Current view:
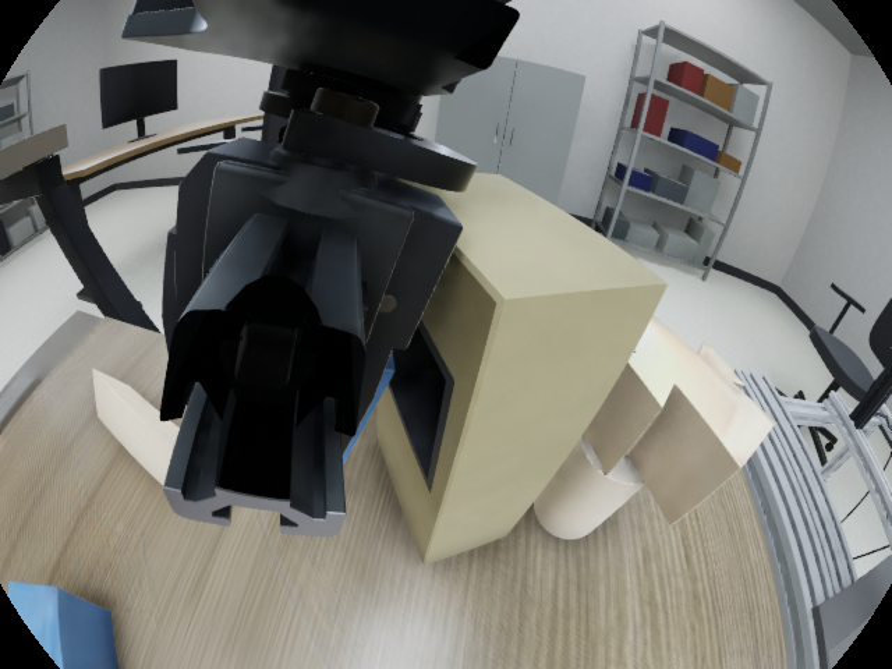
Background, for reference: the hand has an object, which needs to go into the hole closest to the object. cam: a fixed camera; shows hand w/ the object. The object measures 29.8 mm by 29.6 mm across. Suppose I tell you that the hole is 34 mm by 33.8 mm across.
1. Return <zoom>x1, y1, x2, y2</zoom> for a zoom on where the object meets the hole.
<zoom>210, 270, 580, 640</zoom>
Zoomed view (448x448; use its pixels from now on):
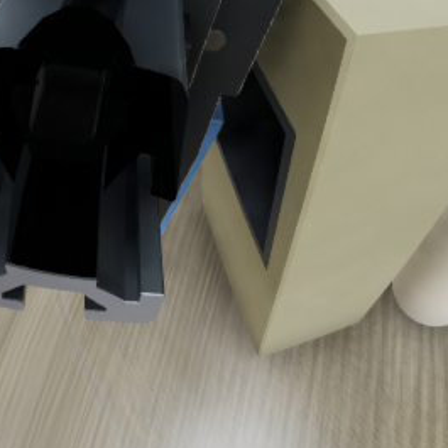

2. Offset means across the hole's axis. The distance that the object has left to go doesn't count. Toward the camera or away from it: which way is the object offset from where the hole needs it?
Away

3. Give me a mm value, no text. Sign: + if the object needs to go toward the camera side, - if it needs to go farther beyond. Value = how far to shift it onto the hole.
2.3

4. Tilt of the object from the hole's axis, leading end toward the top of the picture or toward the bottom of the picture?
Down

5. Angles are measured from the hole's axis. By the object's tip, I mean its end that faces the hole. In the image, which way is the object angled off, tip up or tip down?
Tip down

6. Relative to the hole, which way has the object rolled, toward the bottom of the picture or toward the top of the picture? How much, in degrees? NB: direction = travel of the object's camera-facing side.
Up, 2°

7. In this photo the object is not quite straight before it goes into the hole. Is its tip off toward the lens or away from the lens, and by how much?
Away from the lens, 10°
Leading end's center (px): (183, 126)
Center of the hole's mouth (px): (240, 131)
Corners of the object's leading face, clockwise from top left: (208, 20), (226, 122), (162, 237), (158, 128)
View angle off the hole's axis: 76°
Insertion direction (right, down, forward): [0.92, -0.14, 0.36]
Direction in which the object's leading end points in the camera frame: [0.85, 0.27, 0.45]
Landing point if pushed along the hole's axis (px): (234, 117)
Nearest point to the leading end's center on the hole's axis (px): (188, 141)
